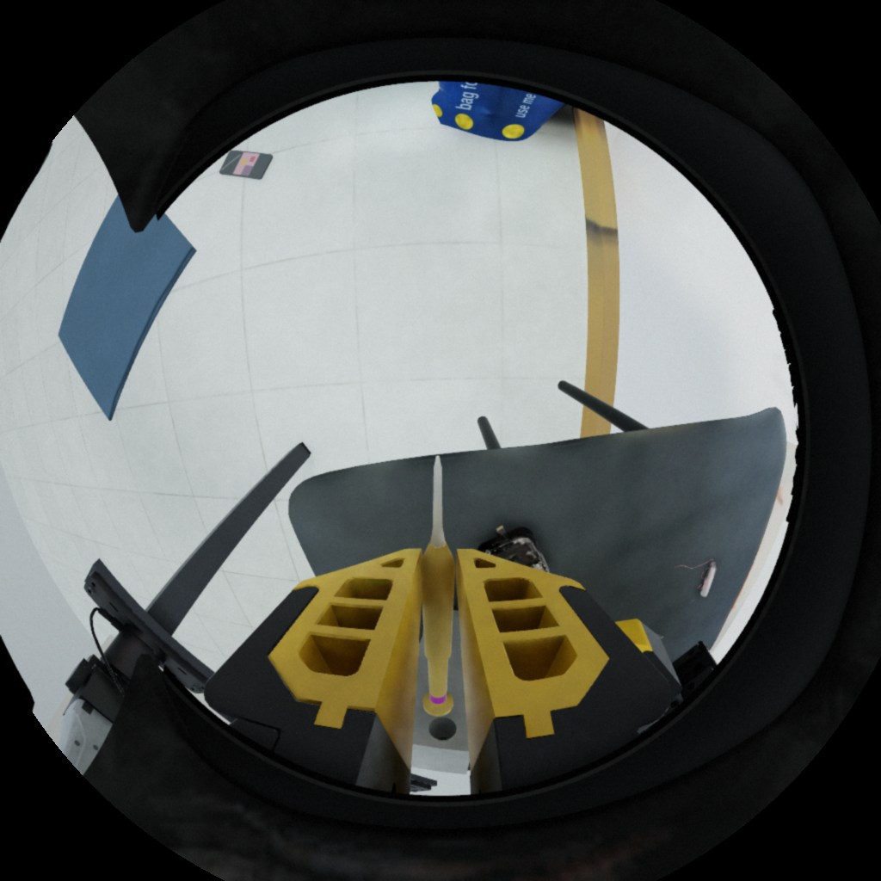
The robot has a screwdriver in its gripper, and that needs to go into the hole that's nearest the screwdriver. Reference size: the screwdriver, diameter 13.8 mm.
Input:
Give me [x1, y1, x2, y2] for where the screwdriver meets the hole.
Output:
[370, 640, 500, 770]
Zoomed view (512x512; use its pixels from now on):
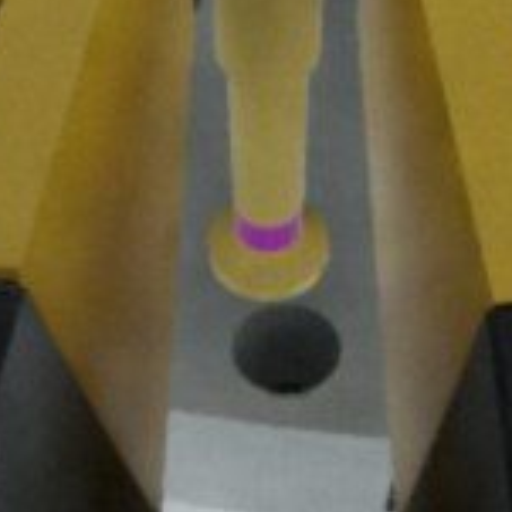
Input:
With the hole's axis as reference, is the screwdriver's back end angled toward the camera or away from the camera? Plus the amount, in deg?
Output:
1° toward
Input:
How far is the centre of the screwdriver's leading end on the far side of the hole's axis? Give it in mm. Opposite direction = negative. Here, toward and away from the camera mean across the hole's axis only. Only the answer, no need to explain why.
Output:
0
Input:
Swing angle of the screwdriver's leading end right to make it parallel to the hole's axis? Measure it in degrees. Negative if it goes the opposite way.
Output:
1
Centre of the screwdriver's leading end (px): [268, 254]
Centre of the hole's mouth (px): [286, 348]
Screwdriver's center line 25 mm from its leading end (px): [268, 164]
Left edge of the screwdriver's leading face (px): [209, 254]
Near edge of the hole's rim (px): [287, 394]
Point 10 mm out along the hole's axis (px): [286, 324]
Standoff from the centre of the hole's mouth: 34 mm
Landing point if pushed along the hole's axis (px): [272, 348]
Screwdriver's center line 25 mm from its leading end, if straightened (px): [265, 160]
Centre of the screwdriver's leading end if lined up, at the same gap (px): [285, 255]
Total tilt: 1°
